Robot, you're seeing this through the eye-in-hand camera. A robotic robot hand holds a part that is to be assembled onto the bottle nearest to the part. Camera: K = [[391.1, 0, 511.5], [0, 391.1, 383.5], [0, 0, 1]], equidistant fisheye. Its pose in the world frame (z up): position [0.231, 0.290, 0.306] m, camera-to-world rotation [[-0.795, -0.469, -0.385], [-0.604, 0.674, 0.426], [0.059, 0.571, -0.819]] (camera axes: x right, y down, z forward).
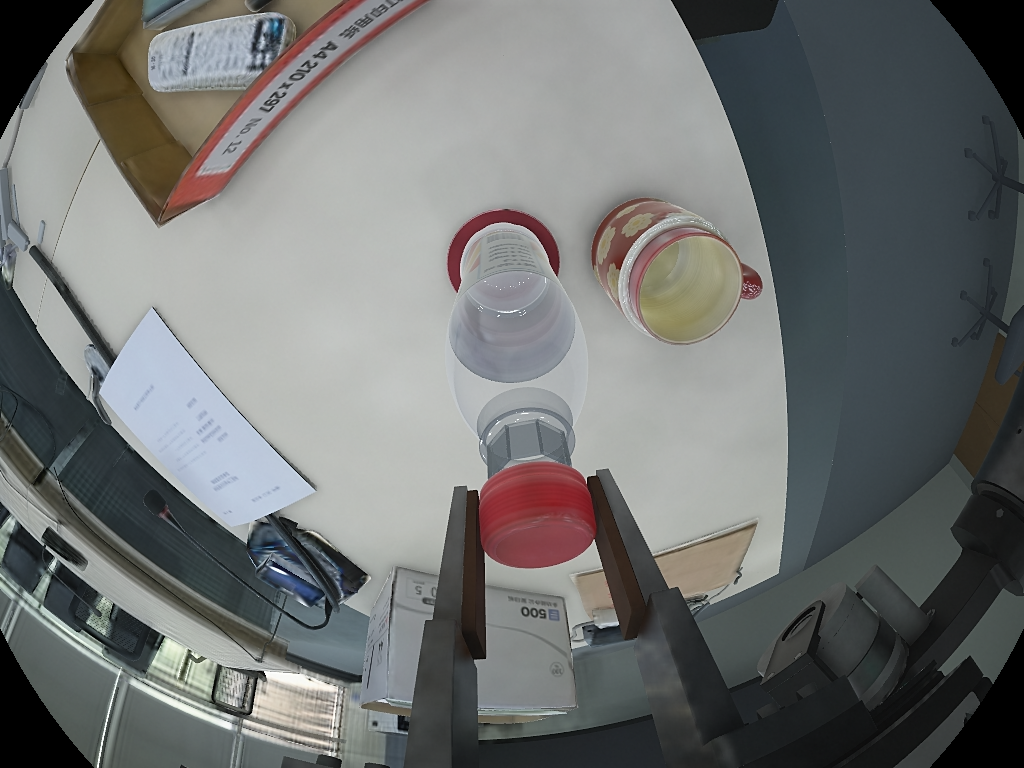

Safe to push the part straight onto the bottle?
No. Tilt the part's rear end 4° to the near side, pivoting on its leading end. Move the part 0.6 mm to the near side. Then slide it straight on.
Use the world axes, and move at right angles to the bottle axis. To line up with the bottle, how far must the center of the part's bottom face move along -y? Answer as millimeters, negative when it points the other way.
0.5
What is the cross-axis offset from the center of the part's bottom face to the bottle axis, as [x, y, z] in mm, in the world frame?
[0.4, -0.5, 0.0]
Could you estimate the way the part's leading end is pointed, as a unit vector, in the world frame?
[0.05, -0.04, -1.00]
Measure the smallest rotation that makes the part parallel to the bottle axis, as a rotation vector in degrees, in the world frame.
[3, 3, 0]
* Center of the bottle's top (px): [532, 482]
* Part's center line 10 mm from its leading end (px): [537, 523]
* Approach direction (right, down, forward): [-0.06, -0.57, 0.82]
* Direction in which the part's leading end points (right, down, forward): [-0.07, -0.62, 0.78]
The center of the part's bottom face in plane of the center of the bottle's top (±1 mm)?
No
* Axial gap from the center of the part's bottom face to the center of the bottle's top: 4.3 mm
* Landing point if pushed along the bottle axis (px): [532, 483]
